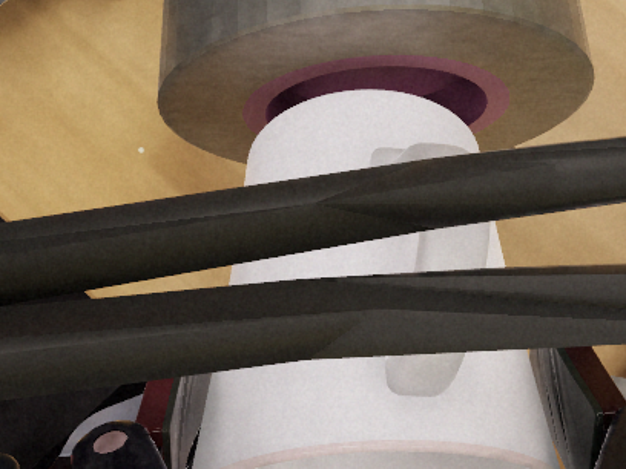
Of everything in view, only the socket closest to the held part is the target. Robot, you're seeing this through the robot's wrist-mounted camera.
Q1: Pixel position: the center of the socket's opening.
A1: (376, 113)
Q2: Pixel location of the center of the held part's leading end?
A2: (363, 167)
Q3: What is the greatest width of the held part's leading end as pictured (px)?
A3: 231 px
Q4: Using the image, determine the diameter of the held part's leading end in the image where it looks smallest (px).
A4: 142 px
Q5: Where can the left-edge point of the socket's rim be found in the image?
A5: (266, 120)
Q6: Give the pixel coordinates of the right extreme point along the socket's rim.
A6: (486, 107)
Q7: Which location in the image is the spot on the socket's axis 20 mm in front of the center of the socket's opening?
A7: (380, 178)
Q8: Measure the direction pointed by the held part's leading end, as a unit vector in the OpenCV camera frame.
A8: [-0.04, -0.73, 0.68]
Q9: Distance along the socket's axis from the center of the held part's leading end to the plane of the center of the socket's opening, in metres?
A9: 0.019 m
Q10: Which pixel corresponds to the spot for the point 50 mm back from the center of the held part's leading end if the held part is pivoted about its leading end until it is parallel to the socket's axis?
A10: (374, 360)
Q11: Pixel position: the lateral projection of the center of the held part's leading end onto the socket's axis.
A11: (380, 176)
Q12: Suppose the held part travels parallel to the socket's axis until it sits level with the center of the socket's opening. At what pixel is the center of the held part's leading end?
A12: (360, 103)
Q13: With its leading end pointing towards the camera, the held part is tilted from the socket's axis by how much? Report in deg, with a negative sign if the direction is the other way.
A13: -20
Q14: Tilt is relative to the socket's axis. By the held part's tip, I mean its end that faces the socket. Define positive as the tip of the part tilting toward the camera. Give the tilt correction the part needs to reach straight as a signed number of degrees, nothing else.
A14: 20
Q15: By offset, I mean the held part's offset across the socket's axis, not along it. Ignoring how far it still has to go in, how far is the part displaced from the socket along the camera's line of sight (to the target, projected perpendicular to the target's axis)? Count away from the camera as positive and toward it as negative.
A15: -9 mm
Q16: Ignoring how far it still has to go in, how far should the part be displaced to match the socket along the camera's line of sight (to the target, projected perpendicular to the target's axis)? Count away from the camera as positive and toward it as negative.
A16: +9 mm
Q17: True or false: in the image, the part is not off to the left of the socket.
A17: False
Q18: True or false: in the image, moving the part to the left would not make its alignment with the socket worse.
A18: False
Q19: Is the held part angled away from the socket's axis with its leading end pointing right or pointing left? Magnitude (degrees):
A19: 0 degrees
